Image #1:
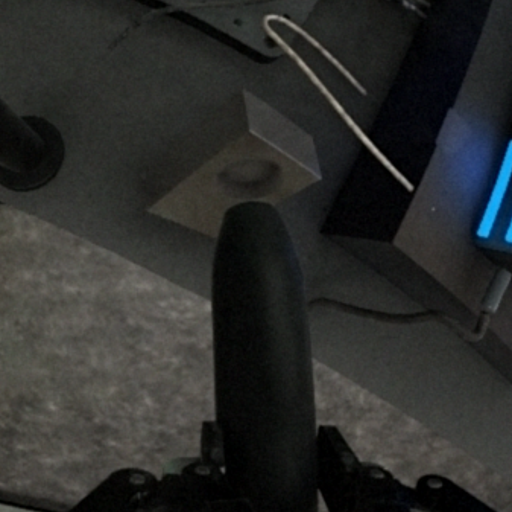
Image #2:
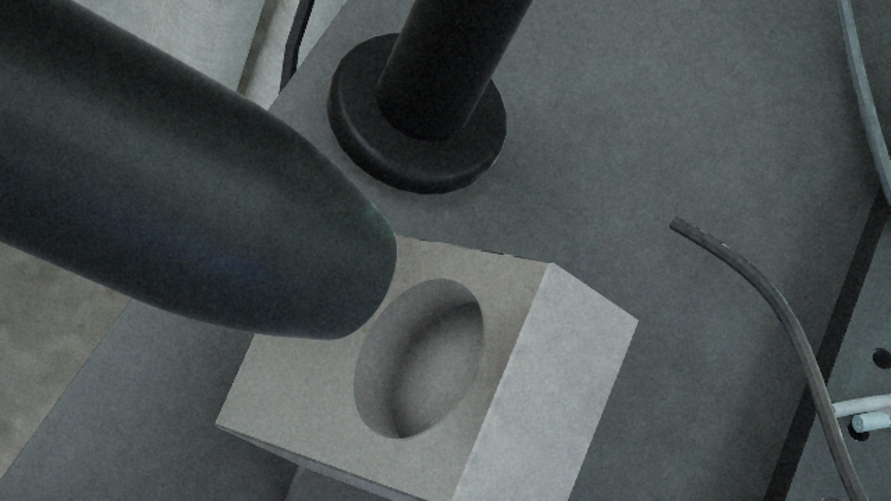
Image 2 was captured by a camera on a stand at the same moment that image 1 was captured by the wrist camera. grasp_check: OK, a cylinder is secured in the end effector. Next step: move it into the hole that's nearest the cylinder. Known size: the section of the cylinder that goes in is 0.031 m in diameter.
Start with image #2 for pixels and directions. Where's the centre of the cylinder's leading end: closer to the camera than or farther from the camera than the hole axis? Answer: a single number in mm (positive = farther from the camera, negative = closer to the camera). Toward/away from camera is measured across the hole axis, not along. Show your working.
Image #2: leading end at (354, 278), hole at (416, 357)
Image #1: leading end at (251, 213), hole at (249, 179)
Let g be the gap along the axis, d the offset away from image #2's camera, and s the offset downward in image #2
s ≈ -7.0 mm
In image #2 it looks 17.0 mm out along the axis: 0.75 g + 0.66 d + 0.01 s = 17.0
In image #1 it looks -1.0 mm across the axis (right is positive): -0.86 d + 0.5 s = -1.0
Solving: g = 25.3 mm, d = -2.9 mm
Answer: -2.9
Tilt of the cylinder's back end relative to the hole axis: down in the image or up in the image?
down
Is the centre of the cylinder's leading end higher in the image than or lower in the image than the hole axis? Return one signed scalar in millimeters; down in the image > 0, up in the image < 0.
-7.0
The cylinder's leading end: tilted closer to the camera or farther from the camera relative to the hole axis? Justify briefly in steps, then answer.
If it were straight, the cylinder would be seen about 52° from end-on
It's seen about 55° from end-on
Its back end leans 55 - 52 = 3° farther from the camera, so its leading end points closer to the camera
Answer: closer
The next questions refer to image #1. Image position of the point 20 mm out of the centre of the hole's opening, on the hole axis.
(253, 213)
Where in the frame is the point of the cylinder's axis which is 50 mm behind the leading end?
(260, 323)
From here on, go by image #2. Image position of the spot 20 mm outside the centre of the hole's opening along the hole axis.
(346, 317)
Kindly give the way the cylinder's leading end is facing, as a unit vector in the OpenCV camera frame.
[0.70, 0.37, 0.61]
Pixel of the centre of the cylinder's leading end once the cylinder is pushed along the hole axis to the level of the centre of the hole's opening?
(443, 330)
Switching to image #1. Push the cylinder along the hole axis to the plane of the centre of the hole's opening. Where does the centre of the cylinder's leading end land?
(246, 169)
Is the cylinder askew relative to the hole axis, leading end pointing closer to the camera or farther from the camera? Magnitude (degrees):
closer, 4°
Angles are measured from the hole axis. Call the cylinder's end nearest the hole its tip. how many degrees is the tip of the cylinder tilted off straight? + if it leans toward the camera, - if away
+4°
